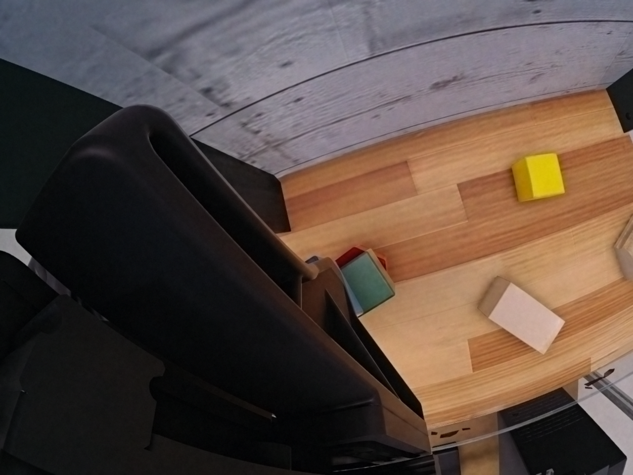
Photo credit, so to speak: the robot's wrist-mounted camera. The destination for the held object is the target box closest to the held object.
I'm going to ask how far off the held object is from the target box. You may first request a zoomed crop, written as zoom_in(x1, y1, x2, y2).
zoom_in(230, 200, 420, 390)
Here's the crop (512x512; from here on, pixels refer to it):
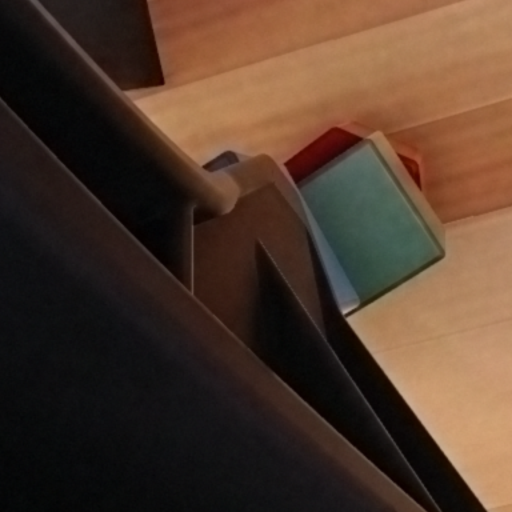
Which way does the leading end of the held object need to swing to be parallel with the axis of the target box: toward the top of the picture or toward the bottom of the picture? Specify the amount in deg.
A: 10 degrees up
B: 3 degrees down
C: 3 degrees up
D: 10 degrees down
A
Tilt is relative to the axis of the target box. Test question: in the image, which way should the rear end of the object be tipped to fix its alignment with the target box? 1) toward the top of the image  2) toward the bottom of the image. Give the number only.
2
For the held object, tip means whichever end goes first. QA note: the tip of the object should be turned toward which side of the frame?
Left
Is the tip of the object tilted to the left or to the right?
The tip is tilted to the right.
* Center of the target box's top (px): [347, 236]
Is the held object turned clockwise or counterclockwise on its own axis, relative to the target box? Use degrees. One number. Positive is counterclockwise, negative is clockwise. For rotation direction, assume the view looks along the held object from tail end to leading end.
-1
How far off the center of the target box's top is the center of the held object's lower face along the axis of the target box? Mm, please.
Unclear when looking along the axis: probably 1 to 19 mm. A look from the side would help.
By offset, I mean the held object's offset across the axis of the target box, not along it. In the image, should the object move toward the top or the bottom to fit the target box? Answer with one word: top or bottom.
top
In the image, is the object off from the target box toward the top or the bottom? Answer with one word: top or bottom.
bottom
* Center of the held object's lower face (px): [259, 269]
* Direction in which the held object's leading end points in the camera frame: [0.37, 0.15, 0.92]
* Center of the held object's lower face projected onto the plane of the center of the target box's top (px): [273, 256]
